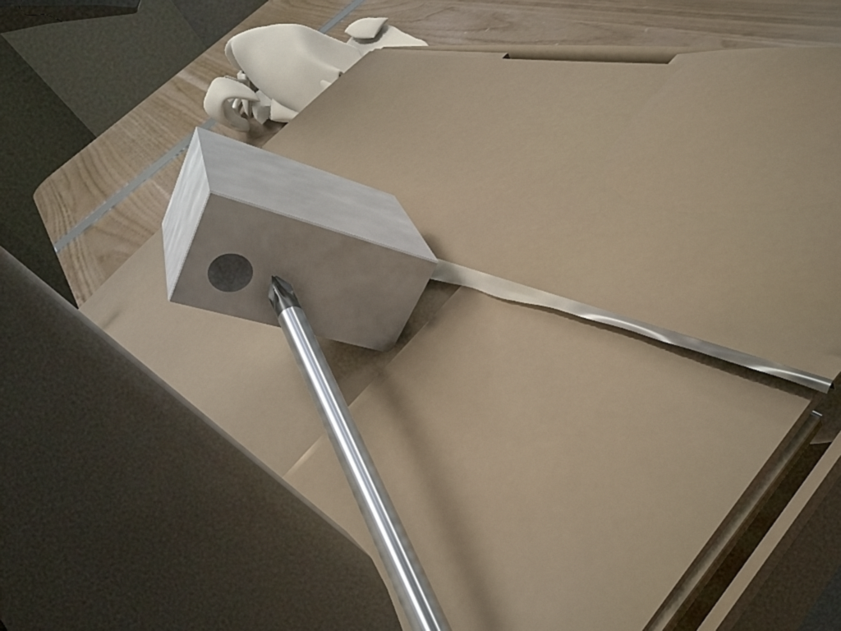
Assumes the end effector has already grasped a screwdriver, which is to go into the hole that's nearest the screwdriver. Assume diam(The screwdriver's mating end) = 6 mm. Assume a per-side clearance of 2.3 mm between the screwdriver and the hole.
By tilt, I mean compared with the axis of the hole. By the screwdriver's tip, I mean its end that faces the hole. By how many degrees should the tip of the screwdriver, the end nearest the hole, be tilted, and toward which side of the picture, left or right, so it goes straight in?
5° to the right
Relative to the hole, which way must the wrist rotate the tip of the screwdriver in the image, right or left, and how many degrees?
Right, 5 degrees
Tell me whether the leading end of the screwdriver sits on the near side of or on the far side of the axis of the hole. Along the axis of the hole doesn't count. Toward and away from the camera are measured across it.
far side
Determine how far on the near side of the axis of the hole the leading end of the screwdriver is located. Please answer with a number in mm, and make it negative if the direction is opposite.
-3
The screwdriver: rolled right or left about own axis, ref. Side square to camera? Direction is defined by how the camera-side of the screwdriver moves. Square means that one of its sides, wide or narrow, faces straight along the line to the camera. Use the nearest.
right
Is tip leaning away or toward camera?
toward
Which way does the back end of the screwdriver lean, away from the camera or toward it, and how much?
Away from the camera, 12 degrees.
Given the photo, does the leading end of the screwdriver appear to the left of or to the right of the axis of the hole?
right
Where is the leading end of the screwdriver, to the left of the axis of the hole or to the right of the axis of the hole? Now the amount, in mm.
right, 9 mm
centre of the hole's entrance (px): (230, 272)
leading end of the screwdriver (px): (273, 277)
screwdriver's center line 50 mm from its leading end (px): (344, 437)
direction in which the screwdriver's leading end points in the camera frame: [-0.40, -0.66, 0.63]
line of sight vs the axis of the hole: 30 degrees
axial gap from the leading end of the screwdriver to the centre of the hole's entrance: 3 mm
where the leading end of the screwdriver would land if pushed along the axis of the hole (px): (272, 272)
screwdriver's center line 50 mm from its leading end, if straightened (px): (314, 410)
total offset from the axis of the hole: 10 mm
